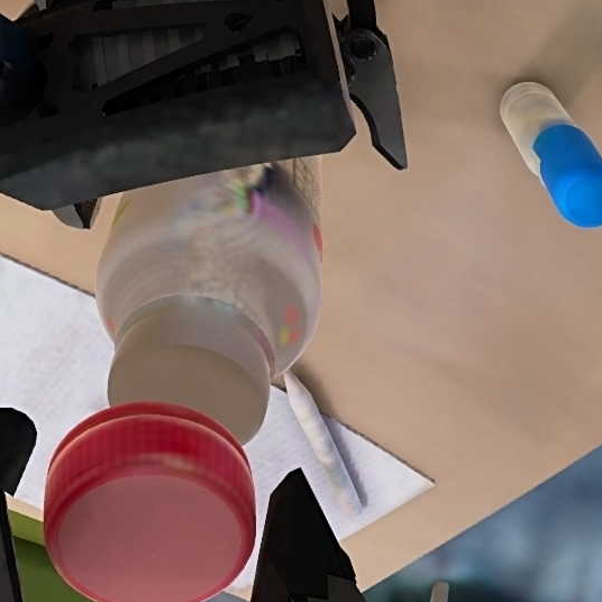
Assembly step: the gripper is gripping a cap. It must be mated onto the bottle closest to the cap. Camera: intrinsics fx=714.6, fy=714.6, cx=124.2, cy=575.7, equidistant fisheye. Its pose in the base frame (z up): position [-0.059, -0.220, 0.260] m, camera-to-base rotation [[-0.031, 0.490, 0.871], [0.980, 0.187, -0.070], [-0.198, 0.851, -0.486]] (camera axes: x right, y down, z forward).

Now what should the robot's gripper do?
Tilt the cap's tail end 8 degrees left and 15 degrees farther from the camera, pivoting on its leading end. Shift the cap 3.8 mm right and 5.2 mm farther from the camera. Then slide it straight on.

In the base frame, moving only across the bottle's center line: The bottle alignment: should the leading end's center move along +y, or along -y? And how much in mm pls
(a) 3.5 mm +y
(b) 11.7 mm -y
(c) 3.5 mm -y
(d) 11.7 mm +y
a

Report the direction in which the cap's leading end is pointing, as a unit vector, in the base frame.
[0.25, -0.16, -0.95]
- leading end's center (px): (149,486)
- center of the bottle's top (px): (185,405)
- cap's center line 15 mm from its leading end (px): (149,537)
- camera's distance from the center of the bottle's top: 16.7 cm
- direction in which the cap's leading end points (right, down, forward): [0.02, -0.72, 0.69]
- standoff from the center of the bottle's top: 29.2 mm
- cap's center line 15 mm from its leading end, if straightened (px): (135,548)
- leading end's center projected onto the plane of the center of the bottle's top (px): (172,386)
